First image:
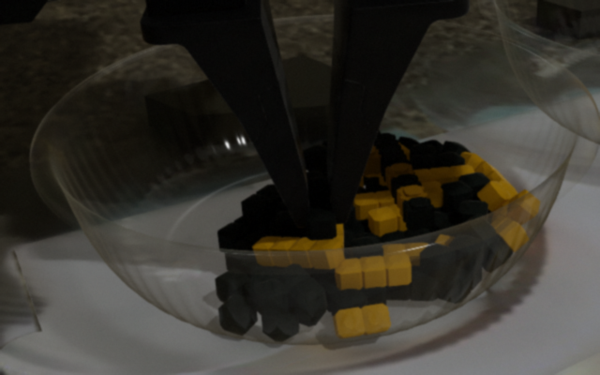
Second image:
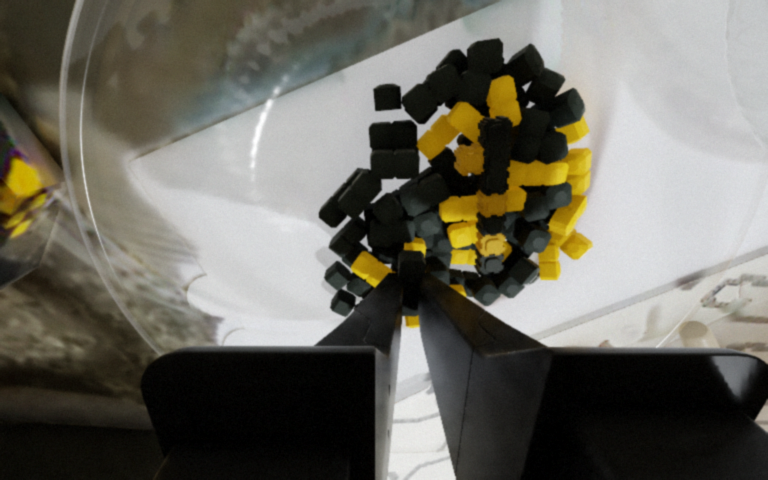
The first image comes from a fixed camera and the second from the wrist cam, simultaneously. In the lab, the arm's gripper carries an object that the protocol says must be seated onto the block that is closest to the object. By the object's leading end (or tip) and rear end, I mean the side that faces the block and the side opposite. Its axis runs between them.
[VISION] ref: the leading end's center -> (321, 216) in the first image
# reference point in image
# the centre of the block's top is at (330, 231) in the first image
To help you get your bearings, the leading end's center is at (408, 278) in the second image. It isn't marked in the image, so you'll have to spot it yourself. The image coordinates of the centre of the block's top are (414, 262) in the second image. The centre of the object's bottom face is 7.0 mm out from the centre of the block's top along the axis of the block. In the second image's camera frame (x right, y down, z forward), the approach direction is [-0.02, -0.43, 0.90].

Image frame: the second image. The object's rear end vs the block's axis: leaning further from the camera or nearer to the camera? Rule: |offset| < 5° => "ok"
ok
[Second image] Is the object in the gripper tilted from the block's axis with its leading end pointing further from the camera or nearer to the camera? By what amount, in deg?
Nearer, 4°
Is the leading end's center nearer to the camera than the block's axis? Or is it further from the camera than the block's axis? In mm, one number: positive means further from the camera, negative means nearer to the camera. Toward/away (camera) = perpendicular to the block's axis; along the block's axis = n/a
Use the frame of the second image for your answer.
2.1
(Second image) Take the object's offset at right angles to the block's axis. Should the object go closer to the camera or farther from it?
Closer
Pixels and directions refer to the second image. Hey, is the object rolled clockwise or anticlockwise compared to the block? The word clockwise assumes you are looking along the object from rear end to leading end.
Anticlockwise
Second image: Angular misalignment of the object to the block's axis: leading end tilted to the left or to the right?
Right
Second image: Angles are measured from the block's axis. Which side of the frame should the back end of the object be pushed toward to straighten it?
Right
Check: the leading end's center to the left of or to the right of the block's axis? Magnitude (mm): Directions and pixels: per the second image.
Left, 3.0 mm
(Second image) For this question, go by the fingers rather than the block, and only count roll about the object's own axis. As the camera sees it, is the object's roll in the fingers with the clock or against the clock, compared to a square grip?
with the clock
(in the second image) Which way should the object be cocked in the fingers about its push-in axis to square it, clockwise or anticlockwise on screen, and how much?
anticlockwise, 2°
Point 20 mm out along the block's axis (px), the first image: (326, 172)
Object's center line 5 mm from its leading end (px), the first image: (320, 202)
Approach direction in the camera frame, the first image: [0.07, 0.87, 0.49]
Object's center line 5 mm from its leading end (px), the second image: (409, 287)
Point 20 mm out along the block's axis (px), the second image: (420, 293)
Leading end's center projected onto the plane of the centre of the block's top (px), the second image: (407, 268)
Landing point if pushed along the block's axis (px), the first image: (322, 237)
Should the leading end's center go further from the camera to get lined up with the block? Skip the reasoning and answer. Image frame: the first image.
Yes
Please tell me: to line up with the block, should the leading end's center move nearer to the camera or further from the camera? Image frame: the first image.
Further
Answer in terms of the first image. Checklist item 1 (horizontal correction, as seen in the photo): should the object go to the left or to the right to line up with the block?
Right
